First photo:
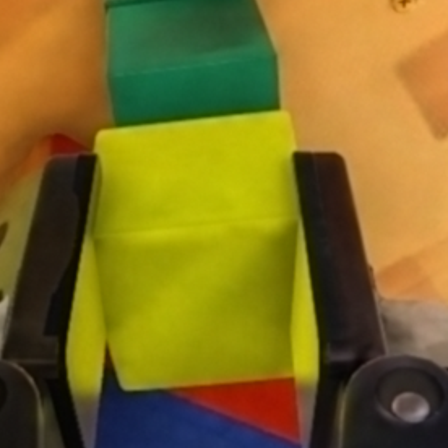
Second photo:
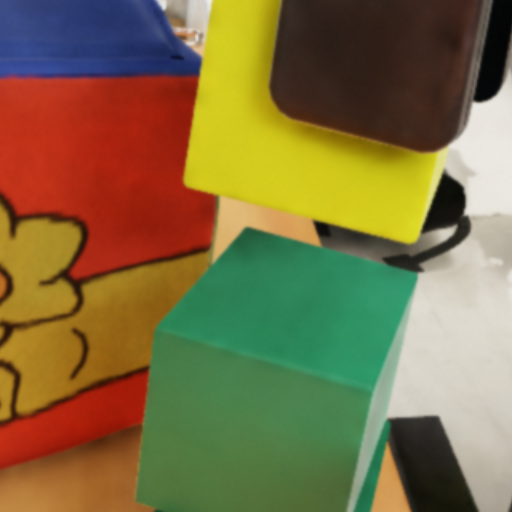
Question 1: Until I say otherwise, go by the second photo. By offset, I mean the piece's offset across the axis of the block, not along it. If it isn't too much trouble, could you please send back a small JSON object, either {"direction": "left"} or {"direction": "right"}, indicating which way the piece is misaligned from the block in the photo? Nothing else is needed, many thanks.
{"direction": "right"}
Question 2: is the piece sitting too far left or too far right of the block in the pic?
too far right
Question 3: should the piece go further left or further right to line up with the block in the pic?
further left
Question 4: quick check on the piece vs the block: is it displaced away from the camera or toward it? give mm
away from the camera, 0.7 mm
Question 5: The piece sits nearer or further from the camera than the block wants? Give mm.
Further, 0.7 mm.
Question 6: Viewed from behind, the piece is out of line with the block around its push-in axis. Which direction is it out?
Counterclockwise
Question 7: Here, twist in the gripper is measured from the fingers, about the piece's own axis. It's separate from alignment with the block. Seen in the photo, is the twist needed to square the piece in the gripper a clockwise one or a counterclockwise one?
It's a clockwise twist.
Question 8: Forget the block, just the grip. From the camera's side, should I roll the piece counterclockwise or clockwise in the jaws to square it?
clockwise
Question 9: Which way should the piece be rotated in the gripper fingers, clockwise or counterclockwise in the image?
Clockwise
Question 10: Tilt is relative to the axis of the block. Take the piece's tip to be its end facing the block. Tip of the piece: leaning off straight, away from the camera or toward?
Toward
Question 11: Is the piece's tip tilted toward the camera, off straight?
Yes.
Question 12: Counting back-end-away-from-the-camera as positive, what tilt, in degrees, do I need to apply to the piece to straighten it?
-5 degrees
